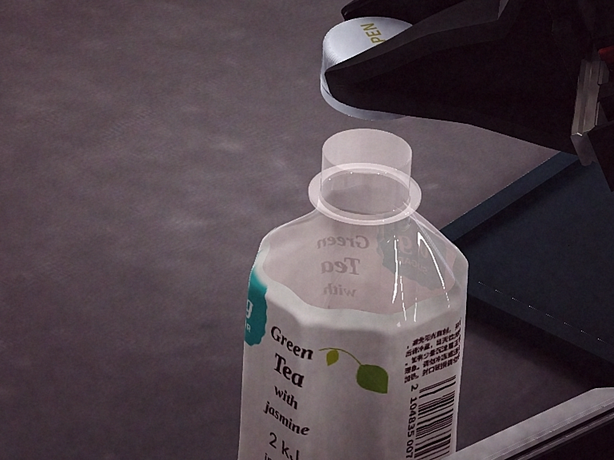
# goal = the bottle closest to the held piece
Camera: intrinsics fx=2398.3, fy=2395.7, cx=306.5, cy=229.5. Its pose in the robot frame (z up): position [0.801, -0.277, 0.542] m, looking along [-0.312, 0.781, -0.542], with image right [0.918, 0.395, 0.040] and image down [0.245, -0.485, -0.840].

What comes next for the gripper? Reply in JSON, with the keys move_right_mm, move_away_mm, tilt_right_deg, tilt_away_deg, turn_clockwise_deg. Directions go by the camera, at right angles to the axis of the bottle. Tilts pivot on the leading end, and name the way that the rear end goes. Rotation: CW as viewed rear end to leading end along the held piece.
{"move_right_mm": -1.2, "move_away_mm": -6.9, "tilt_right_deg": 0, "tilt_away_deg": 3, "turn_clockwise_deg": 0}
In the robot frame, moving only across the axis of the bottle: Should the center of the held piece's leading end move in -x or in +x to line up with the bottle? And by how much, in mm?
+x, 1.2 mm
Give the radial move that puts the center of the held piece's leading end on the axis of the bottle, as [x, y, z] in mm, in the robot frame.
[1.2, -6.9, 0.0]
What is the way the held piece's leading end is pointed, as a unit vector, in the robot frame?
[-0.02, 0.05, -1.00]
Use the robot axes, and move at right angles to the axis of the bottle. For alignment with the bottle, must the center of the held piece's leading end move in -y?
yes
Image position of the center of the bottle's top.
[367, 150]
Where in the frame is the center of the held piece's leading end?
[375, 90]
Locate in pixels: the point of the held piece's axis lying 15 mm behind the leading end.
[378, 43]
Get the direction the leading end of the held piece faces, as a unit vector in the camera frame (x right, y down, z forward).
[-0.04, 0.81, 0.59]
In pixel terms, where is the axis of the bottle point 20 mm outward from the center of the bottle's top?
[371, 86]
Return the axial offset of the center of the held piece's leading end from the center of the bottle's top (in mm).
14.9 mm
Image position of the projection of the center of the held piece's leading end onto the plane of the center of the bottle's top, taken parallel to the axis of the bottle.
[372, 137]
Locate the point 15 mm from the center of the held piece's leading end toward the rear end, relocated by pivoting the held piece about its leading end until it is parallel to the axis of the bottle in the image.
[378, 42]
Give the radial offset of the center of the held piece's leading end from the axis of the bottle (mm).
7.0 mm
